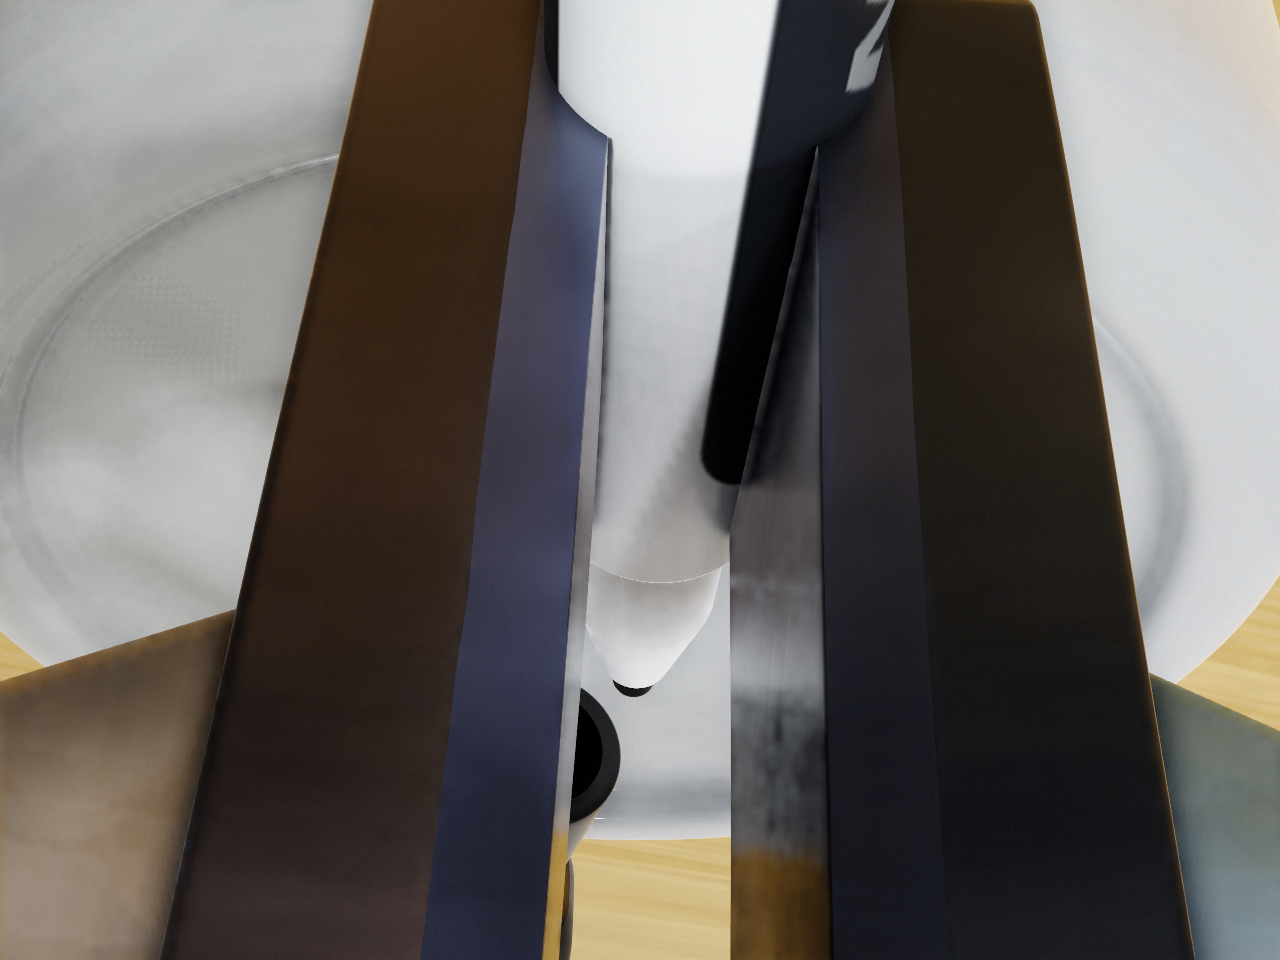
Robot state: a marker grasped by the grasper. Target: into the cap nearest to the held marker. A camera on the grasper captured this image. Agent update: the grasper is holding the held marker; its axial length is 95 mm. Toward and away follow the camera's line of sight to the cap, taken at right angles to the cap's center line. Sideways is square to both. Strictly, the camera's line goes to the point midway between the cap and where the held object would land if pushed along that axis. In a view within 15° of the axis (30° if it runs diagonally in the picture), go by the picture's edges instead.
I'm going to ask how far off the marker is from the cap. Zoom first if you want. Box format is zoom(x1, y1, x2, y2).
zoom(390, 310, 1040, 960)
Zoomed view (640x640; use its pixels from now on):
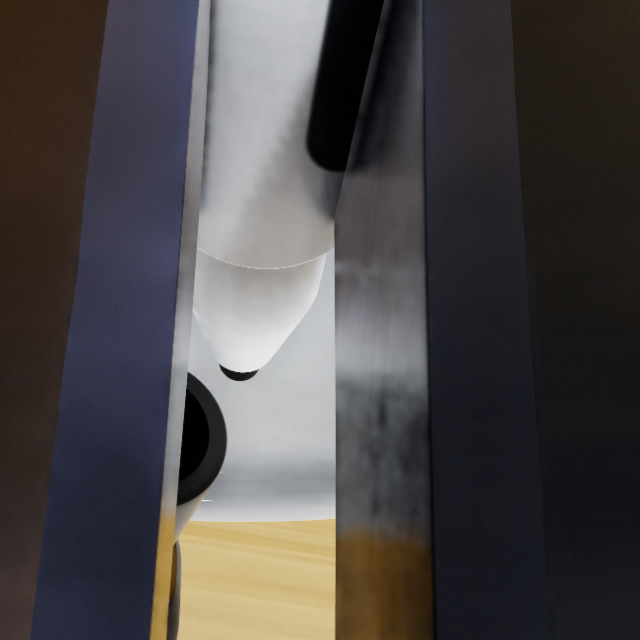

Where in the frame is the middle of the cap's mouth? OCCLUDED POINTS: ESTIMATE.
(149, 428)

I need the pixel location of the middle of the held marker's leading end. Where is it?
(238, 373)

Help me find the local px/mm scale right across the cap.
16.8

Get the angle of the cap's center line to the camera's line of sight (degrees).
28

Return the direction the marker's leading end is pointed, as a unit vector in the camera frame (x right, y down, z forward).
[-0.06, 0.54, 0.84]

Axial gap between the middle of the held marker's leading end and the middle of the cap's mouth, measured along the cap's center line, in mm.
5.8 mm

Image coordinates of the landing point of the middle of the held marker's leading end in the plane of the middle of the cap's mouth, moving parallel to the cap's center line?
(212, 418)

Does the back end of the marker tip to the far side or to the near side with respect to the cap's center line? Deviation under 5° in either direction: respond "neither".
Near side

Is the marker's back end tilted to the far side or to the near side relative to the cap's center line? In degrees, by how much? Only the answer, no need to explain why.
9° to the near side

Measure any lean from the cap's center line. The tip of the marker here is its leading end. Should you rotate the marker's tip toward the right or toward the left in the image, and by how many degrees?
Toward the left, 10°

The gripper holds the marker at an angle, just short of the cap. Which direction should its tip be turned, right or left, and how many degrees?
Left, 10 degrees

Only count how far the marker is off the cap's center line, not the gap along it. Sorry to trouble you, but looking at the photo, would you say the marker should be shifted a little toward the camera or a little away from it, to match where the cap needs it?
toward

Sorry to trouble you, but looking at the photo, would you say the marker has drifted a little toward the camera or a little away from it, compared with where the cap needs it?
away
